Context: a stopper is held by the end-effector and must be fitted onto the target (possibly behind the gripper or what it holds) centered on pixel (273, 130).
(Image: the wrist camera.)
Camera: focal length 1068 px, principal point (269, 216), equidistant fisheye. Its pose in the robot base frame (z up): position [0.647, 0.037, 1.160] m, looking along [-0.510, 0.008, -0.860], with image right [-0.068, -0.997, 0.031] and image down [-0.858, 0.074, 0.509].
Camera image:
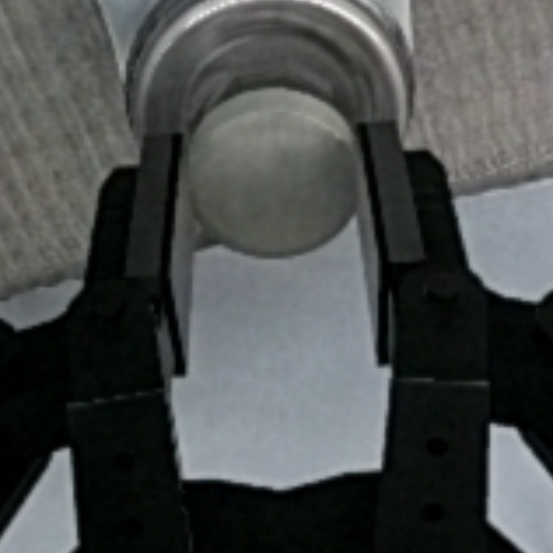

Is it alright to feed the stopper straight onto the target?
Not yet. Tilt the stopper's rear end 4 degrees nearer to the camera, pivoting on its leading end. Move the stopper 4 mm nearer to the camera. Then push it straight on.

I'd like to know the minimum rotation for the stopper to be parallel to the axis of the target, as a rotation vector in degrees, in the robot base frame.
[2, 4, 0]

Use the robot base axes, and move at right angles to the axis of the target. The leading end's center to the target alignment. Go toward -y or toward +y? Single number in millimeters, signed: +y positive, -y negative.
0

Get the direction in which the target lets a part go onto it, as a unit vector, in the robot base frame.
[0.00, 0.00, -1.00]

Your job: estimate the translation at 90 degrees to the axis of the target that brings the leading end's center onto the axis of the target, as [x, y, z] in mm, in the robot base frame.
[3.9, -0.4, 0.0]
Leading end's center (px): (273, 164)
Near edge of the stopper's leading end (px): (267, 88)
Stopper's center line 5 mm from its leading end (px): (273, 179)
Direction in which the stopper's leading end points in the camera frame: [-0.01, -0.57, 0.82]
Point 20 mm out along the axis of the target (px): (277, 184)
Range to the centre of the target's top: 19.1 cm
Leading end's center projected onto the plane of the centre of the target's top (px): (272, 150)
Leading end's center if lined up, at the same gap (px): (274, 144)
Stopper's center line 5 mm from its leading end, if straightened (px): (274, 177)
